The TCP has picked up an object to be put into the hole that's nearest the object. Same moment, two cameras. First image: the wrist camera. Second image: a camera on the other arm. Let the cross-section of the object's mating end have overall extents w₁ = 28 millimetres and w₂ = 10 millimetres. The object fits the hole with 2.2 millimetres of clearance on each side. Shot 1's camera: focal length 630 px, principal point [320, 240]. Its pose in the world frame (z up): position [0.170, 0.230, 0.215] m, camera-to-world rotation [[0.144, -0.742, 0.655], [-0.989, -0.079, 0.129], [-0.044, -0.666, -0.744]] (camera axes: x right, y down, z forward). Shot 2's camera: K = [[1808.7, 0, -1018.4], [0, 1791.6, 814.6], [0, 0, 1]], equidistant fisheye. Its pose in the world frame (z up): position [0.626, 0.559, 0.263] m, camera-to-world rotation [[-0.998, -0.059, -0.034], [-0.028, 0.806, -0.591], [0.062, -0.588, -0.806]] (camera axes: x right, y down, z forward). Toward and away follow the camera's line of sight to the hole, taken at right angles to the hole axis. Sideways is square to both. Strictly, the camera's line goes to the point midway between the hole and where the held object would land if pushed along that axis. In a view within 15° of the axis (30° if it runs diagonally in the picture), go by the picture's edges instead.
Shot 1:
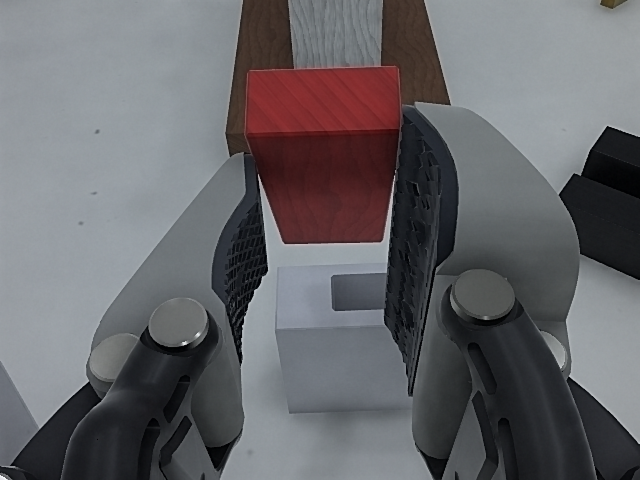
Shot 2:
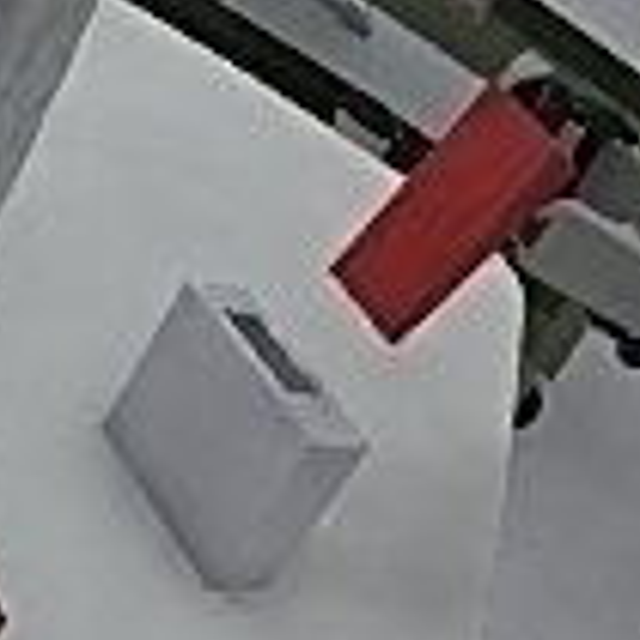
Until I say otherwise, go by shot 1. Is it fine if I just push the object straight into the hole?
Not yet. Swing the object's top 21 deg away from the viewer, pivoting on its bottom. Move the object 15 mm to the right and 3 mm away from the viewer. Then slide it straight in.
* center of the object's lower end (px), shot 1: [332, 235]
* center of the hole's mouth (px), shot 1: [382, 290]
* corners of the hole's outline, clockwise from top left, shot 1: [330, 274], [430, 270], [437, 307], [331, 311]
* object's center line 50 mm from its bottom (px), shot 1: [326, 148]
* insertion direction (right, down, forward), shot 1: [0.04, 0.67, 0.74]
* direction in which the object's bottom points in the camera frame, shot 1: [0.05, 0.35, 0.93]
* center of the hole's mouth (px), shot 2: [271, 352]
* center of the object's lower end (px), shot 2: [360, 308]
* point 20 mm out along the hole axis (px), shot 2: [306, 294]
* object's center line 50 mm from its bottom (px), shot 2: [489, 173]
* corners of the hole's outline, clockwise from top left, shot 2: [221, 309], [255, 313], [321, 396], [287, 393]
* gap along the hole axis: 29 mm
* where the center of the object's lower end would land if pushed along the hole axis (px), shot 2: [306, 392]
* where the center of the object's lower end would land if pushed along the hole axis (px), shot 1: [335, 297]
